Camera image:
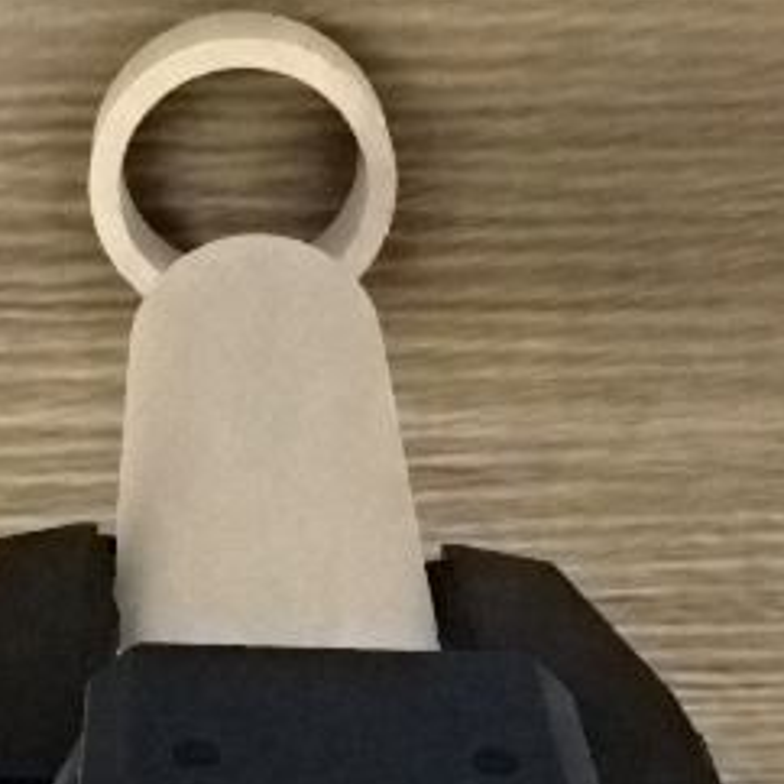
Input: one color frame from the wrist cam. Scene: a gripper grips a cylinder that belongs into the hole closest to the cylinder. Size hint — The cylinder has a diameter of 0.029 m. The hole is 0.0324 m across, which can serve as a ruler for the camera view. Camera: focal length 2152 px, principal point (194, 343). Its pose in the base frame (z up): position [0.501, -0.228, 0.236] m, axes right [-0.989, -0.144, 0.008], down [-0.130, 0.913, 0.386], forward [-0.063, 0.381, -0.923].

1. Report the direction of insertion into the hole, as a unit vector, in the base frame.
[0.00, 0.00, -1.00]

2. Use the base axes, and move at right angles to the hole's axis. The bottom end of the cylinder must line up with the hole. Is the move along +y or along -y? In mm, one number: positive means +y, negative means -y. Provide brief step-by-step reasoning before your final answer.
Move right ≈ 0.2 mm, along [-0.97, -0.24, 0.00]
Move to the far side ≈ -5.4 mm, along [-0.24, 0.97, 0.00]
y: 0.2 × -0.24 + -5.4 × 0.97 = -5.3 mm
Answer: -5.3

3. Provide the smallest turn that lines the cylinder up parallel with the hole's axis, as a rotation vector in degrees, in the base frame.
[1, 0, 0]

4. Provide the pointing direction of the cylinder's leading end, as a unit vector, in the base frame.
[-0.01, -0.02, -1.00]

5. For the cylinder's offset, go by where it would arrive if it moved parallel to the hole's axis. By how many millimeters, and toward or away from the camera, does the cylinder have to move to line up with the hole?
5.4 mm toward the camera.
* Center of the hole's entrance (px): (243, 188)
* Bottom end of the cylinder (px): (255, 351)
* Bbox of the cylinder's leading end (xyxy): [129, 233, 381, 464]
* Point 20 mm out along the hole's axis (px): (247, 240)
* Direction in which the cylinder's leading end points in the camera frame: [0.00, -0.40, 0.92]
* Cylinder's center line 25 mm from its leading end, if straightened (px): (264, 444)
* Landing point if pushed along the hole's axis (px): (244, 227)
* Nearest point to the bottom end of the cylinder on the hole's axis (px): (253, 307)
